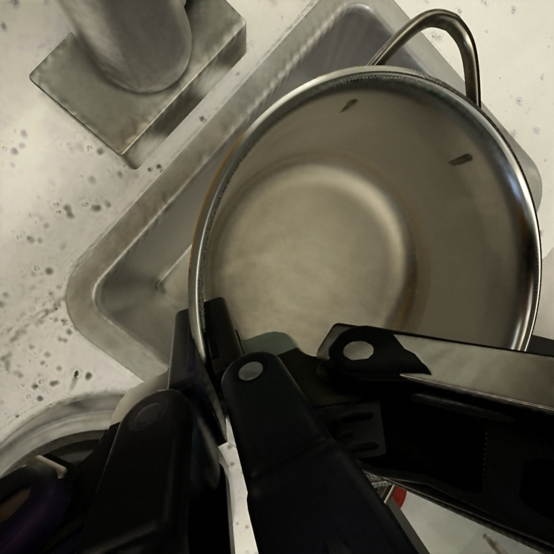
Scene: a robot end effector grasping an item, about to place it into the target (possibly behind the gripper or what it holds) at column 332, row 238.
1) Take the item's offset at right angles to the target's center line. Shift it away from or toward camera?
Away
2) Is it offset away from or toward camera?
Toward
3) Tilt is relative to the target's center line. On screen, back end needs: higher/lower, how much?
Higher, 2°
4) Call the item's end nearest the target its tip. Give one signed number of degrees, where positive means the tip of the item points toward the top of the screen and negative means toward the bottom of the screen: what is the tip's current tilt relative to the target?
2
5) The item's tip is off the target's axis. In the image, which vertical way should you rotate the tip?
Down
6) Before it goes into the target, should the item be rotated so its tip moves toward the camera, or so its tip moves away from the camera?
It should be rotated so its tip moves away from the camera.
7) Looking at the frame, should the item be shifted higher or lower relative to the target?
Higher
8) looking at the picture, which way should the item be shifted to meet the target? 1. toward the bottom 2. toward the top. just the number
2
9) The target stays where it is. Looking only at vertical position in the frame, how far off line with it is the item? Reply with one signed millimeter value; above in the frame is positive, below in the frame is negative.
-19.5 mm
